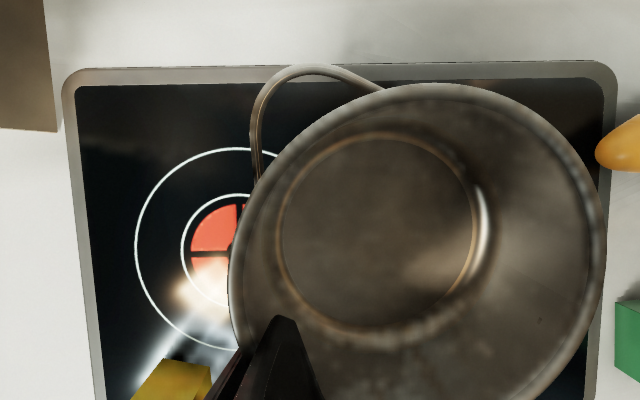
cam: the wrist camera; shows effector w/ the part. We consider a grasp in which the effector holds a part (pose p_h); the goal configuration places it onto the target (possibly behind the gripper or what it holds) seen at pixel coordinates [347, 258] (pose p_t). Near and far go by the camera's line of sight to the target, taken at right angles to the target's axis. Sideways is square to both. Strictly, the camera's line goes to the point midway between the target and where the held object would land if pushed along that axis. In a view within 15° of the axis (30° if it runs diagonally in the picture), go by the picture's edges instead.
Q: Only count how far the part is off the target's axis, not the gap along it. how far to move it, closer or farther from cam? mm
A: farther, 4.9 mm

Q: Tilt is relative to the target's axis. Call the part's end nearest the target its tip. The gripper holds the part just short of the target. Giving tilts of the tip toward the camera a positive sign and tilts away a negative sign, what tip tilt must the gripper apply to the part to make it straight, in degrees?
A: -6°

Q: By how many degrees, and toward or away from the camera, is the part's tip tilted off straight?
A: 6 degrees, toward the camera.

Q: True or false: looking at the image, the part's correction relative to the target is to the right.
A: False
